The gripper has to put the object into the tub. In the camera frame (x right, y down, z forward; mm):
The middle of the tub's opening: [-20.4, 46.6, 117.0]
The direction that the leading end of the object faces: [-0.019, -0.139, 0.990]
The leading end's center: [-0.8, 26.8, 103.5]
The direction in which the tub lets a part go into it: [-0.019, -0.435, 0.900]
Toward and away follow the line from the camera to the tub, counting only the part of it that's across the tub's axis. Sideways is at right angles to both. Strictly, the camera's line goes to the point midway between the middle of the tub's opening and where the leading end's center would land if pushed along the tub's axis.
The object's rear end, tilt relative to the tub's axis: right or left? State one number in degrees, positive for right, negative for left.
-2

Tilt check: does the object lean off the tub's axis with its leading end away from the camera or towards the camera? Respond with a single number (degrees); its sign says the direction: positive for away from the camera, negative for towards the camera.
18

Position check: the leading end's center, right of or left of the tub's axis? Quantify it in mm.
Right, 17 mm

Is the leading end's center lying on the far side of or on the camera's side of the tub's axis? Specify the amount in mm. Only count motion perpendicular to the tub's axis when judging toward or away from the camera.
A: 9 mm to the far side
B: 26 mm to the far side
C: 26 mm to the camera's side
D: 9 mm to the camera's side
C
